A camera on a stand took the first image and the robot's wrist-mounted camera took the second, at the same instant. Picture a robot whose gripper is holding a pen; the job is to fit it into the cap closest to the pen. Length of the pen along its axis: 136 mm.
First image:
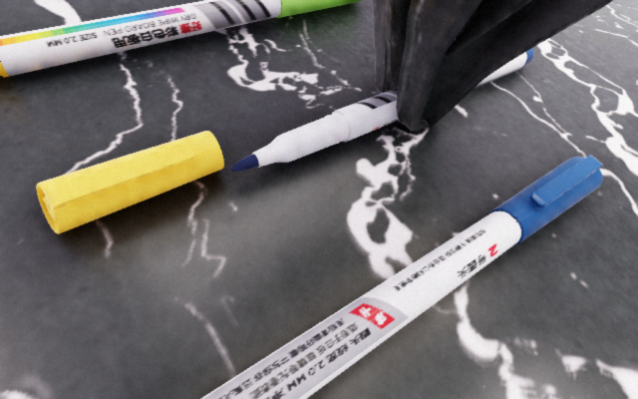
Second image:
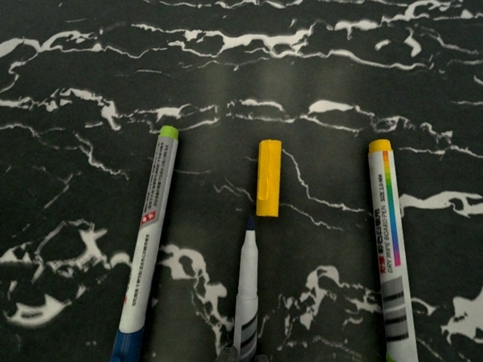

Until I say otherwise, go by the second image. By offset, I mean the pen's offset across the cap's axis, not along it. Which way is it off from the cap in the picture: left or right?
Left
